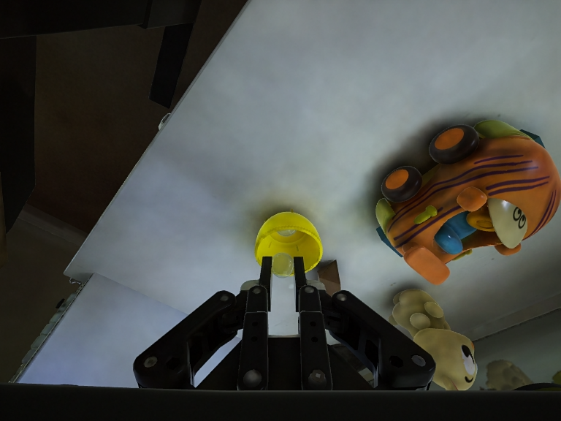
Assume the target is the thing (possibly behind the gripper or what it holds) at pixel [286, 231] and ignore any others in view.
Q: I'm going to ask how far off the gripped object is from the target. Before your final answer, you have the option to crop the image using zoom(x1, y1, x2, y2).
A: zoom(240, 220, 340, 320)
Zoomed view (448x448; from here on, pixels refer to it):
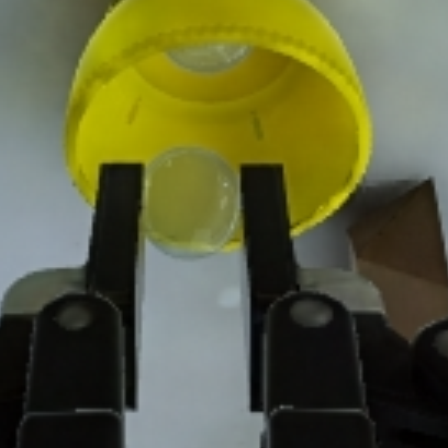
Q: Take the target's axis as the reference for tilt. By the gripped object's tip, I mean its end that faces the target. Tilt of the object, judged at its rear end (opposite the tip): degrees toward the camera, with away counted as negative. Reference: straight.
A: 26.2°
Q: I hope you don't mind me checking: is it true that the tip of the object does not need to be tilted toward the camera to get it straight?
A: No
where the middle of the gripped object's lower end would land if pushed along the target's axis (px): [183, 43]
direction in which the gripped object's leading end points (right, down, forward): [-0.01, -0.17, 0.99]
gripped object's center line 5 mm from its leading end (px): [188, 208]
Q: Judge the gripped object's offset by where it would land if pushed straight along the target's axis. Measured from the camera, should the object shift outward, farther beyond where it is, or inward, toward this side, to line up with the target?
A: Outward
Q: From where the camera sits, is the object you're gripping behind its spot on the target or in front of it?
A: In front
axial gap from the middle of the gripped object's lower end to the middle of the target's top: 42 mm
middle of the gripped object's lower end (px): [188, 197]
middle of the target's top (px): [208, 49]
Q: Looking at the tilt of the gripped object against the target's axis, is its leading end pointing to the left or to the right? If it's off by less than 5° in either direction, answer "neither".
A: neither
